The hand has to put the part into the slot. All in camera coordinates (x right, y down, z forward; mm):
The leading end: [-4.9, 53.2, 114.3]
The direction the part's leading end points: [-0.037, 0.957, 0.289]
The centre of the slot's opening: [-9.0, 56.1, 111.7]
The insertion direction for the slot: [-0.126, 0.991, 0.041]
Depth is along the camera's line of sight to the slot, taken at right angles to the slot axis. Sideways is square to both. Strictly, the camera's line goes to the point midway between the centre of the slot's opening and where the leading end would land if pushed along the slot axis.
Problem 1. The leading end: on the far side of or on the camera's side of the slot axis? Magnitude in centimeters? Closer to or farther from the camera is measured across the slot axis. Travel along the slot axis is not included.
Far side, 0.3 cm
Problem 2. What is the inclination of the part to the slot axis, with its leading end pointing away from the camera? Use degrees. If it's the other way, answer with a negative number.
14.5
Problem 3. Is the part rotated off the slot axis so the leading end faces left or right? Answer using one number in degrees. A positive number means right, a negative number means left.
4.8
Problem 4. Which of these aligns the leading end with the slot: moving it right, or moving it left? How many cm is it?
Left, 0.4 cm
